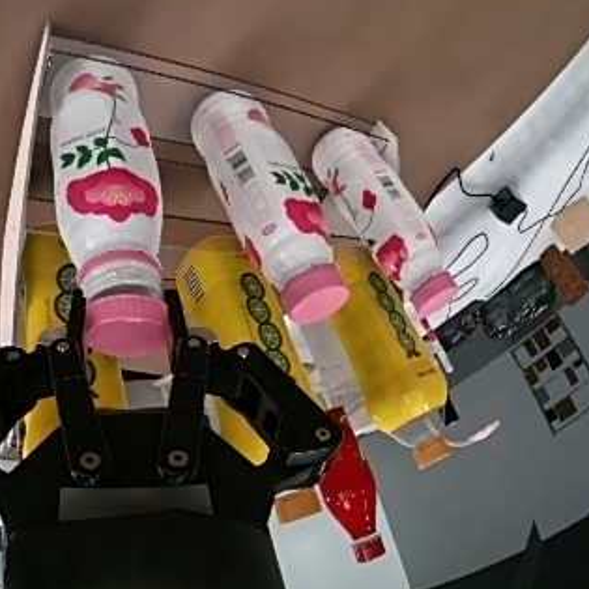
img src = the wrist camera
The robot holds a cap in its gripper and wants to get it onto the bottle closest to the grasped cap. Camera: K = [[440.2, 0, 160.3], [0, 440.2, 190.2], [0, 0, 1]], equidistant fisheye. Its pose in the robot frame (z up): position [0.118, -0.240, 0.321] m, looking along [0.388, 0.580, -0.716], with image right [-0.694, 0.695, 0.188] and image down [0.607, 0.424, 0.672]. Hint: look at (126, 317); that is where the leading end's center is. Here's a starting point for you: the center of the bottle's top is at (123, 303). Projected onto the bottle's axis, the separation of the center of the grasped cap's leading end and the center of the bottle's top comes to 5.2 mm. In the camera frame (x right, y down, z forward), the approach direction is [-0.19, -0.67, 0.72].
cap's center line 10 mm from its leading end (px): (127, 336)
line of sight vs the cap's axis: 61°
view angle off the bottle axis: 58°
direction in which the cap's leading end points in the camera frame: [-0.07, -0.70, 0.71]
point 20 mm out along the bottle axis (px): (130, 341)
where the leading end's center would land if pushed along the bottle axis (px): (125, 307)
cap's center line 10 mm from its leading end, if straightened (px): (130, 335)

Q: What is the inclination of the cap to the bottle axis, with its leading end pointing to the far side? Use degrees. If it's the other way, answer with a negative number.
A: -1

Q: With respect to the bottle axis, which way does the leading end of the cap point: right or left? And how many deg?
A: 7° right

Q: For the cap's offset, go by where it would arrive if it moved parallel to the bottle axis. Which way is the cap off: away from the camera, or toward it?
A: away

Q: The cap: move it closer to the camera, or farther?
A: Closer

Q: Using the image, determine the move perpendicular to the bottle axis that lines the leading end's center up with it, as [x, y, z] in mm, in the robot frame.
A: [-2.4, -3.1, 0.0]

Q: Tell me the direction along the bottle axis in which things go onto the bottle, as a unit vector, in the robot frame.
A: [0.00, 0.00, -1.00]

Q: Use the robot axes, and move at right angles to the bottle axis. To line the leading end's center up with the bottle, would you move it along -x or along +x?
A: -x

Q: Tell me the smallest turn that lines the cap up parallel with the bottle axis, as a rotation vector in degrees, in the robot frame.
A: [-4, -6, 0]
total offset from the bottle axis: 4.0 mm
